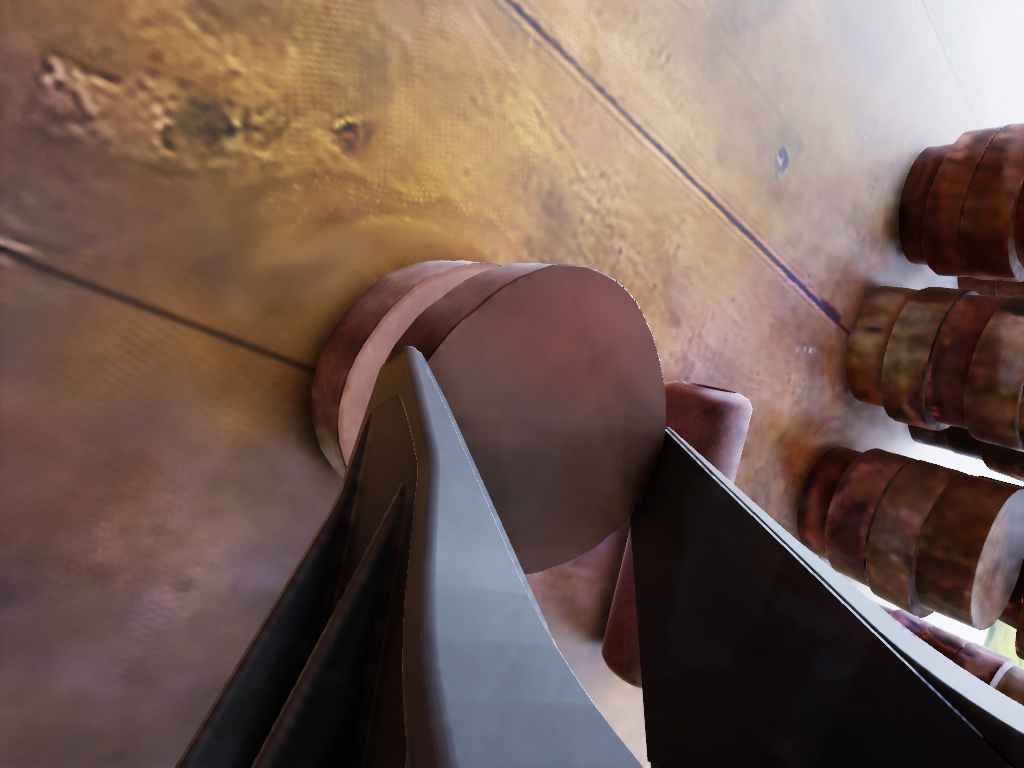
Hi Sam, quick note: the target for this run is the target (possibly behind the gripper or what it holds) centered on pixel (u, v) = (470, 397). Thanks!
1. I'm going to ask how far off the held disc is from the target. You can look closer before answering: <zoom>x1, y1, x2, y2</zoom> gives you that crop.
<zoom>200, 70, 750, 620</zoom>
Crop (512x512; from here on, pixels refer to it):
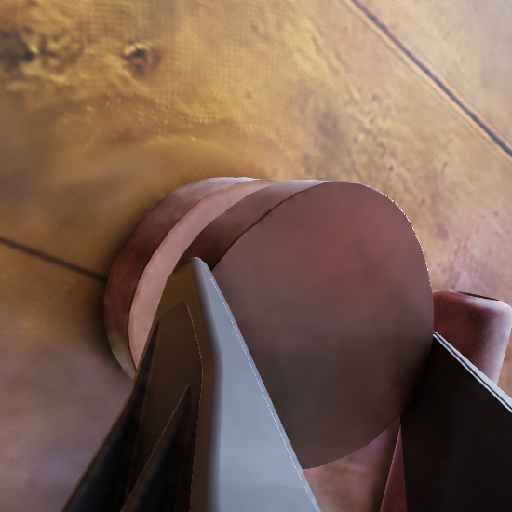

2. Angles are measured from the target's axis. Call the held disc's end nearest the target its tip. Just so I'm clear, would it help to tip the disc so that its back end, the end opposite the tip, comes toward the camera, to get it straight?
No

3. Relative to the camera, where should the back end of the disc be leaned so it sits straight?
Away from the camera

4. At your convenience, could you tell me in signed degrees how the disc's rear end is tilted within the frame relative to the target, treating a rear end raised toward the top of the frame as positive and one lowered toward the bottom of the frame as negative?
-4.0°

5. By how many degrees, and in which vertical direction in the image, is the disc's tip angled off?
4.0° up

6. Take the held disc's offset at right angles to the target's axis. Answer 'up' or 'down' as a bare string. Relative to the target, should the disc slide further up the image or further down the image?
down

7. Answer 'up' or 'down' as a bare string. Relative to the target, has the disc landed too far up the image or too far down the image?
up
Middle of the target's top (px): (251, 305)
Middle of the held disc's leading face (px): (284, 314)
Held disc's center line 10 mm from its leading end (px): (303, 325)
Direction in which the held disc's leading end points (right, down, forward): [-0.46, -0.22, 0.86]
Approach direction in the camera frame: [-0.58, -0.20, 0.79]
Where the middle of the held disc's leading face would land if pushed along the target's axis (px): (252, 302)
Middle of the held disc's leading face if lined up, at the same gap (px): (282, 317)
